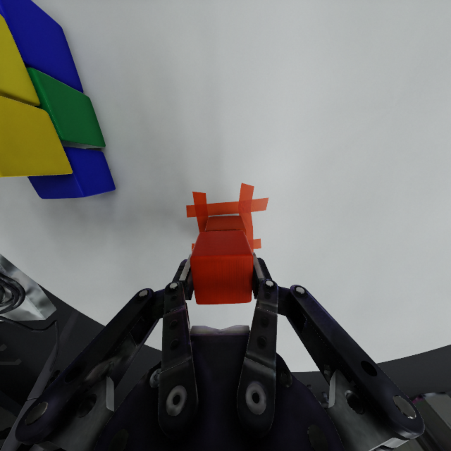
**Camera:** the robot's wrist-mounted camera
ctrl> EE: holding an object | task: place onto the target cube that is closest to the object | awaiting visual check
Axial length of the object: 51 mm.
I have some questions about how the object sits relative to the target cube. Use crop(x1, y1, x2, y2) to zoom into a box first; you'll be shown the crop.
crop(170, 190, 270, 290)
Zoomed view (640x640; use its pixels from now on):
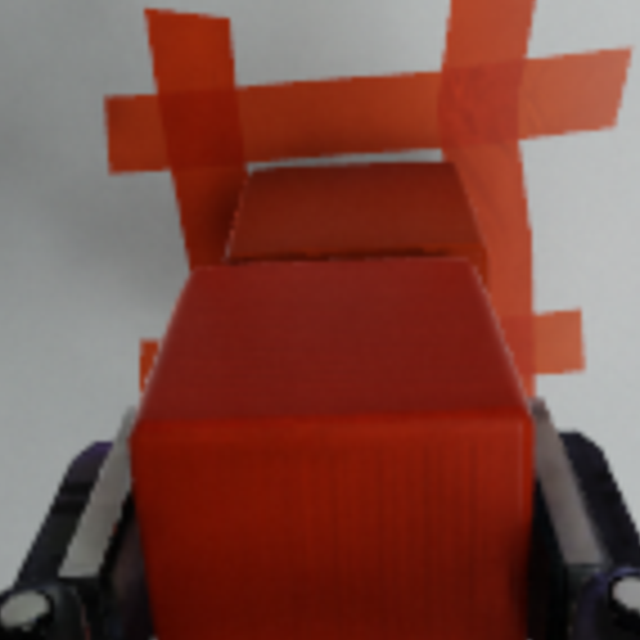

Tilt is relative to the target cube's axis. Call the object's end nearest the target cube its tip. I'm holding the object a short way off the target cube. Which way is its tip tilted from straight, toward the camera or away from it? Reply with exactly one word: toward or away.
away

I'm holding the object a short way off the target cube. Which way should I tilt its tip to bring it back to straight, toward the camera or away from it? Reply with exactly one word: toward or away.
toward

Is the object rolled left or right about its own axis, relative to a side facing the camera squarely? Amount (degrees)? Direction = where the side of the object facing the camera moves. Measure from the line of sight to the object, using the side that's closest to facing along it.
Left, 3°

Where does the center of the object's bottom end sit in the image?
[337, 386]

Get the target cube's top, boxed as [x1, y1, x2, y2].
[220, 246, 490, 476]

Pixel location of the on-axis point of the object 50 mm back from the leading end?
[333, 588]

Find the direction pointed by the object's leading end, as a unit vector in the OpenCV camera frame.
[-0.01, -0.35, 0.94]

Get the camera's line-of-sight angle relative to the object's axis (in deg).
30°

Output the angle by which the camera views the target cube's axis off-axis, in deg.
32°

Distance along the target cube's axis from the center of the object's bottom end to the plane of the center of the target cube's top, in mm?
9.9 mm

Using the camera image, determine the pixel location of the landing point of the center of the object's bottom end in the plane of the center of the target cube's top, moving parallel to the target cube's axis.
[338, 357]

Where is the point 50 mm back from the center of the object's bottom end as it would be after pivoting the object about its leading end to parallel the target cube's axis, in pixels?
[333, 604]

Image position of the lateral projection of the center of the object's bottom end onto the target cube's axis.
[361, 398]

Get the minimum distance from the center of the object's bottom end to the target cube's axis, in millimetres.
5.0 mm
